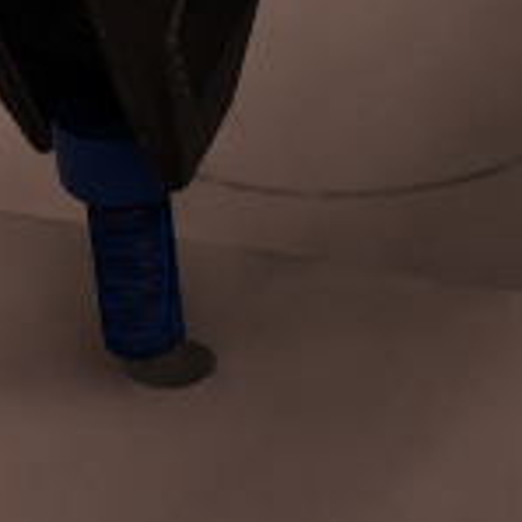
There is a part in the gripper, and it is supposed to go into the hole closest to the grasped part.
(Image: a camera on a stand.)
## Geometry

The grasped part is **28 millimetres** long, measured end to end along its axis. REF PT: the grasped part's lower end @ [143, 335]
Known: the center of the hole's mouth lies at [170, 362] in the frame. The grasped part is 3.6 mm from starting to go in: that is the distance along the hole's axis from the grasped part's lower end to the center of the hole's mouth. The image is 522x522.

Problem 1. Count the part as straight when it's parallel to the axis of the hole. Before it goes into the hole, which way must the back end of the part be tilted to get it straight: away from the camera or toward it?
The back end must be tilted 4° away from the camera.

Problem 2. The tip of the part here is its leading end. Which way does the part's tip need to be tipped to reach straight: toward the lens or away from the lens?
Toward the lens, by 4°.

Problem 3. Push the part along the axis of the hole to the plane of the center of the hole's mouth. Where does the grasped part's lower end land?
[145, 365]

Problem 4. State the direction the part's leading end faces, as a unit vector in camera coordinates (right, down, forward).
[0.11, 0.80, 0.59]

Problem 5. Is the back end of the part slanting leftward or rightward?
It slants leftward.

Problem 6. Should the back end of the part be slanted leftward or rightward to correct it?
It should be slanted rightward.

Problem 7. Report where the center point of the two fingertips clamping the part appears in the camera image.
[130, 121]

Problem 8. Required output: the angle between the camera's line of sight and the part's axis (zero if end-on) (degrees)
53
